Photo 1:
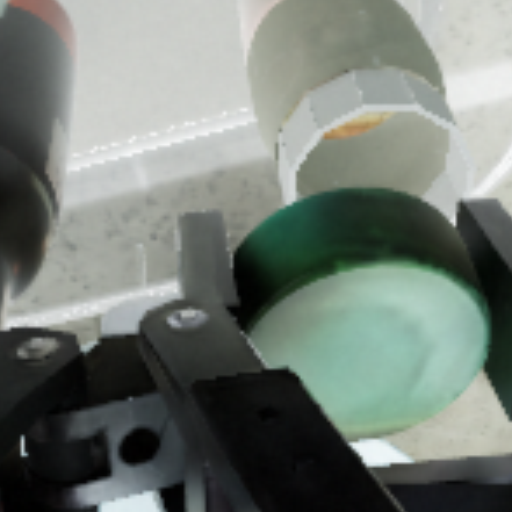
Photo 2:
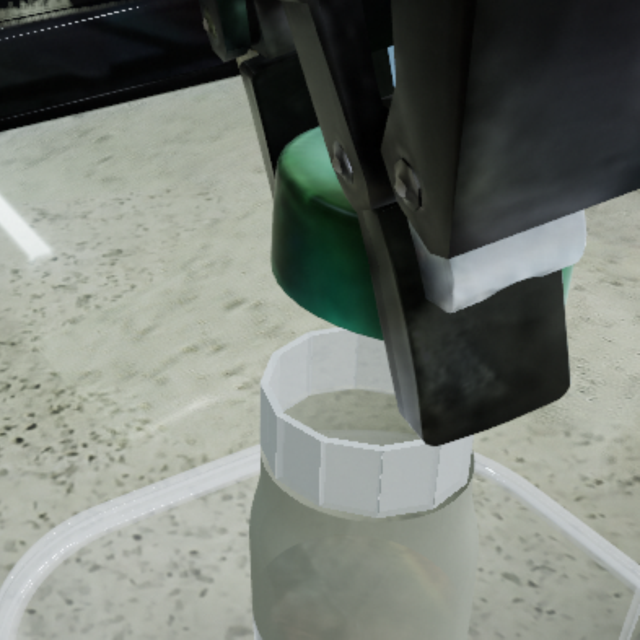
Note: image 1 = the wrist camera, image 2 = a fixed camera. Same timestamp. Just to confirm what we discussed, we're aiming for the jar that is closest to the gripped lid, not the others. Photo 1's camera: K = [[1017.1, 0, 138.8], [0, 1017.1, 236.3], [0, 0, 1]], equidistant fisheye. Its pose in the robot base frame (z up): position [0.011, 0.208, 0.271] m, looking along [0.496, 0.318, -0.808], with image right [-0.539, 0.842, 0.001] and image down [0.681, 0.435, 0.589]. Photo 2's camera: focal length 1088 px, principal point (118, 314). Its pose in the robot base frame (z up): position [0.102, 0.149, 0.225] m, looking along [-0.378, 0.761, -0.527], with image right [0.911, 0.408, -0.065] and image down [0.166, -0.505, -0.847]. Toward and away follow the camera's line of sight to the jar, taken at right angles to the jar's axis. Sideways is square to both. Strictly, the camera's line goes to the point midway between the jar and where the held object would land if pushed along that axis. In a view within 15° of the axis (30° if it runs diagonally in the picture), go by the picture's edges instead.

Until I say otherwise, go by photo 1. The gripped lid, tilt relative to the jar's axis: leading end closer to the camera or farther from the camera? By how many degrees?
Closer, 2.8°

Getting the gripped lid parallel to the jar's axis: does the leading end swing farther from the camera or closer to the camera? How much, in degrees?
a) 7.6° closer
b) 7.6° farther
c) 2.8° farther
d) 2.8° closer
c

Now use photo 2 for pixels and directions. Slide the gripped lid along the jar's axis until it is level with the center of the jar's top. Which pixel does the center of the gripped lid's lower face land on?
(401, 422)

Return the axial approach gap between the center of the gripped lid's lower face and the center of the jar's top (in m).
0.0272 m

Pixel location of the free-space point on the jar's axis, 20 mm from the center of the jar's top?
(376, 281)

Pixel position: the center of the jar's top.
(369, 382)

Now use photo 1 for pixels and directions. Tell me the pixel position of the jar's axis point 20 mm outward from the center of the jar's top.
(404, 253)

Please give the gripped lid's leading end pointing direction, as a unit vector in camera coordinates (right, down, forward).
[-0.01, -0.63, 0.78]

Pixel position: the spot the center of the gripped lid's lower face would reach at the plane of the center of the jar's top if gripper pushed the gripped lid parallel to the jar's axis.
(320, 194)

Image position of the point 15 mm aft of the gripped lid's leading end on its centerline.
(359, 350)

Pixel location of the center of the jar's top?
(382, 188)

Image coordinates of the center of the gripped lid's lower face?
(344, 286)

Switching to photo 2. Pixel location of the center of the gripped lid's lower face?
(414, 276)
